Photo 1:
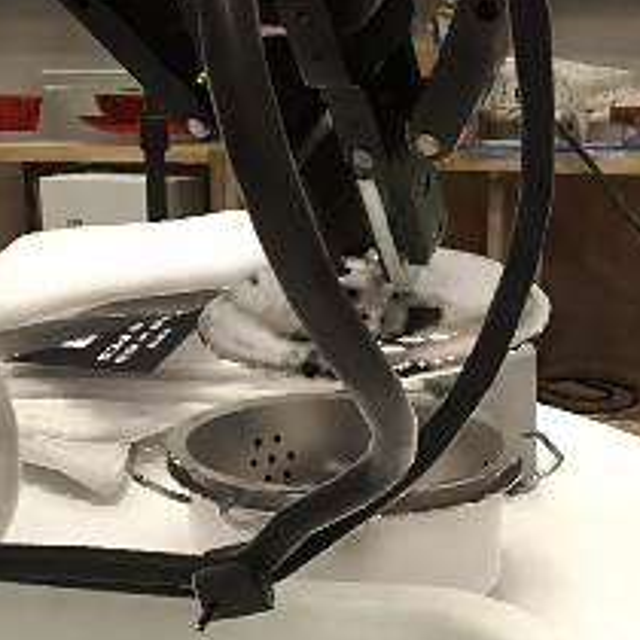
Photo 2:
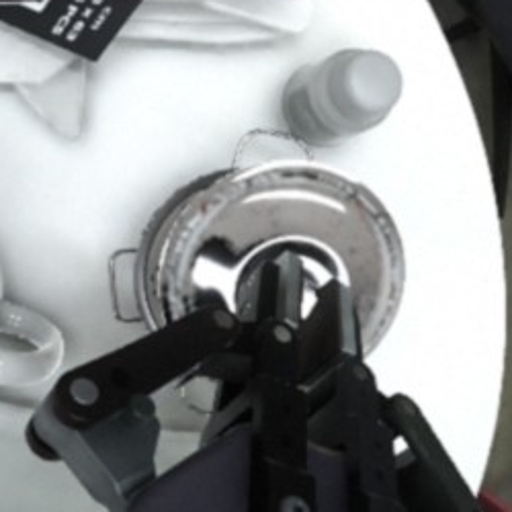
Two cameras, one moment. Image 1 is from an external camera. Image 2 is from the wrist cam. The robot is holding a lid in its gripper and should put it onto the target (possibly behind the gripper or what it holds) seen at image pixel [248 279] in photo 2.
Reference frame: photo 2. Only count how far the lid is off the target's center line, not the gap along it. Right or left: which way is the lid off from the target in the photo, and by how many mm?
Right, 8 mm
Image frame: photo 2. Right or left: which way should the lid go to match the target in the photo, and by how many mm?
Left, 8 mm
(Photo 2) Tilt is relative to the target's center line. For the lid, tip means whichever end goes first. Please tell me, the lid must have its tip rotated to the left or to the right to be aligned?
To the left.
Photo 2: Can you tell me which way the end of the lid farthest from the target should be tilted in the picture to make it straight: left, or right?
Right
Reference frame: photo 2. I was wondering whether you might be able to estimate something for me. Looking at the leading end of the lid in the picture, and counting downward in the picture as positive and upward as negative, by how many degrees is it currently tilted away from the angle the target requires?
-9.7°
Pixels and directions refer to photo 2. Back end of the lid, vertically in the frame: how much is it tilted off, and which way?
9.7°, down
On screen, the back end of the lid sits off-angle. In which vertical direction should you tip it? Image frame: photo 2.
Up
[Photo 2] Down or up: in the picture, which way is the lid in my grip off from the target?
up
